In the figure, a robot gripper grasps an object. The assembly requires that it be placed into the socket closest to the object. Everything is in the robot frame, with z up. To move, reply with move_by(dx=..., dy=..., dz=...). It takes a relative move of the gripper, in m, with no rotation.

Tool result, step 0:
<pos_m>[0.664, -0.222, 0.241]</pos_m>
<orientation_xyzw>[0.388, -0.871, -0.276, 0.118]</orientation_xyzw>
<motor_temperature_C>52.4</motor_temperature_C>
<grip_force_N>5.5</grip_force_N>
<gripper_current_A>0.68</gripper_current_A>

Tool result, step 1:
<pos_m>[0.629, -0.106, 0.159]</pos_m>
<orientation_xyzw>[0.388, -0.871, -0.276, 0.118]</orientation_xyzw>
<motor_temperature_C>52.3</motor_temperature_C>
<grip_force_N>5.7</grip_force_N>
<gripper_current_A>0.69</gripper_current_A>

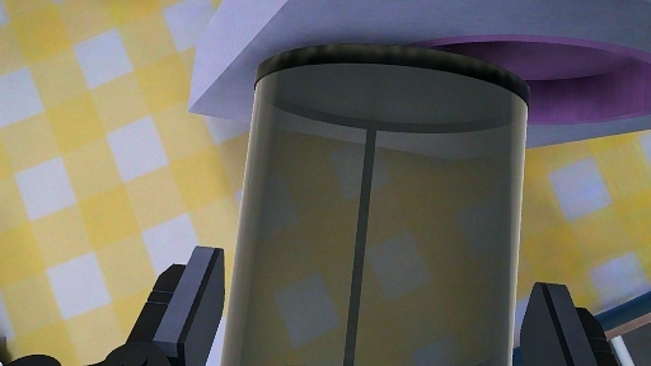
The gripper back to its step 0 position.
move_by(dx=0.035, dy=-0.116, dz=0.082)
